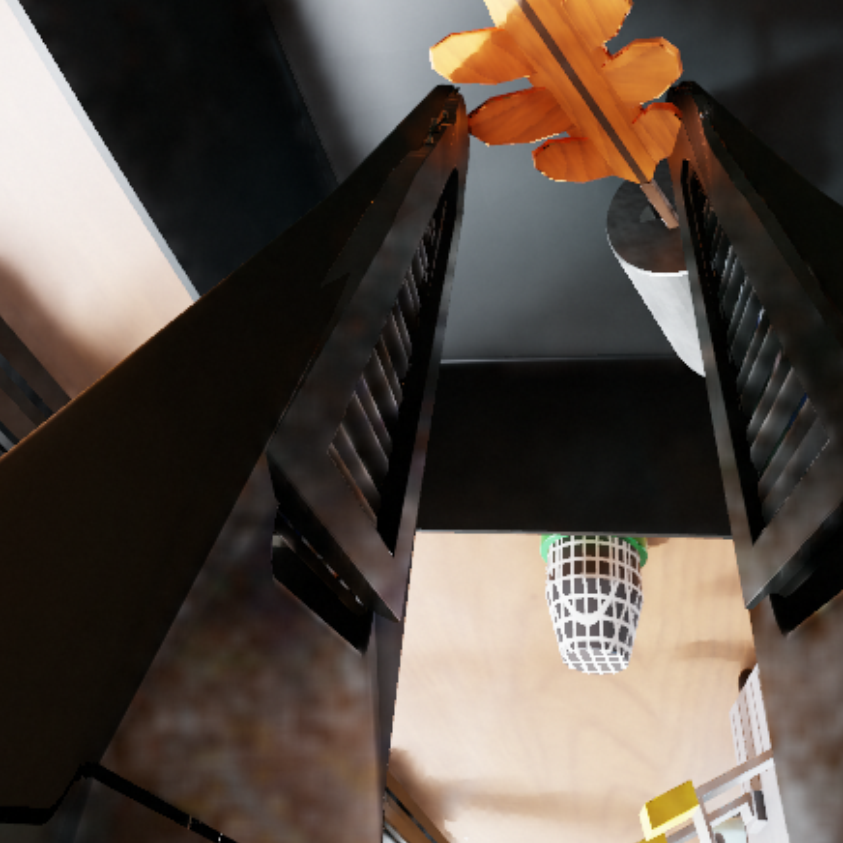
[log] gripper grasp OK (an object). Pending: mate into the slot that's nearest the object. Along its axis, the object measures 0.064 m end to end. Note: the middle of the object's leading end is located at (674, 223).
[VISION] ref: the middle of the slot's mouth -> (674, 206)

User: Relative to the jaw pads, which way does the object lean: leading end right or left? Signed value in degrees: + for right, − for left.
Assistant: 29

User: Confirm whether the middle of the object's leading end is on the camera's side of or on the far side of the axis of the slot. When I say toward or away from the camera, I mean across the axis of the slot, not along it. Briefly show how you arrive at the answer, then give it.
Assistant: Leading end at (674, 223), slot at (674, 206)
Gap along the axis ≈ 0.8 mm
Pushed straight in, it lands at (676, 226)
Its miss has a component of 18.9 px towards the camera
Scale that way ≈ 4.1 px/mm
Offset = 18.9 / 4.1 = 4.6 mm
=> camera's side

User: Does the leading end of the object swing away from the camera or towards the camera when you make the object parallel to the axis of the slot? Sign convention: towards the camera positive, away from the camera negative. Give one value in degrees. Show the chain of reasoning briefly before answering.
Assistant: If it were straight, the object would be seen about 43° from end-on
It's seen about 41° from end-on
Its tail end leans 43 - 41 = 2° towards the camera, so its leading end points away from the camera
=> 2

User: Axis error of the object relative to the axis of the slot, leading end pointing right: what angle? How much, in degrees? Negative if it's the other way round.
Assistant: 4
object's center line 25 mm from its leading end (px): (615, 135)
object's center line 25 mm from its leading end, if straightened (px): (622, 128)
